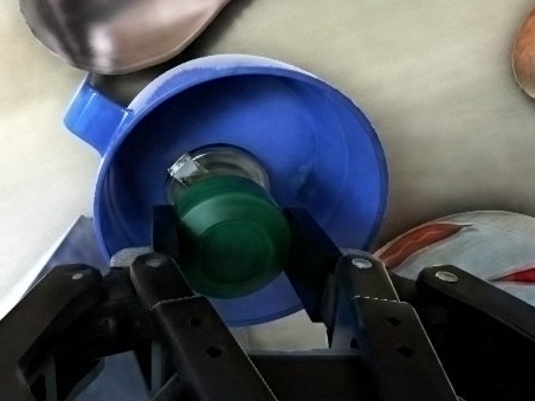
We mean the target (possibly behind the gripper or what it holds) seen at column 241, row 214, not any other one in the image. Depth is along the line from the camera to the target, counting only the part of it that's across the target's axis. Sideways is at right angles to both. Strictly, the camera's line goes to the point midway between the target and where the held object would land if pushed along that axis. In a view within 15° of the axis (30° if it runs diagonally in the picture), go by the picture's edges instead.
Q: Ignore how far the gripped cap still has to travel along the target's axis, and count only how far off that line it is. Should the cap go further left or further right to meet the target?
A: right
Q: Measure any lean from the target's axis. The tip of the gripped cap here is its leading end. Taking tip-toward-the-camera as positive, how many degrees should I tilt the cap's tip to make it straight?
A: 2 degrees
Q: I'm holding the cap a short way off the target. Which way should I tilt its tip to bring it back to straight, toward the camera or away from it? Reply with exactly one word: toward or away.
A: toward
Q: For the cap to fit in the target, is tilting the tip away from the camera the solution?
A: No
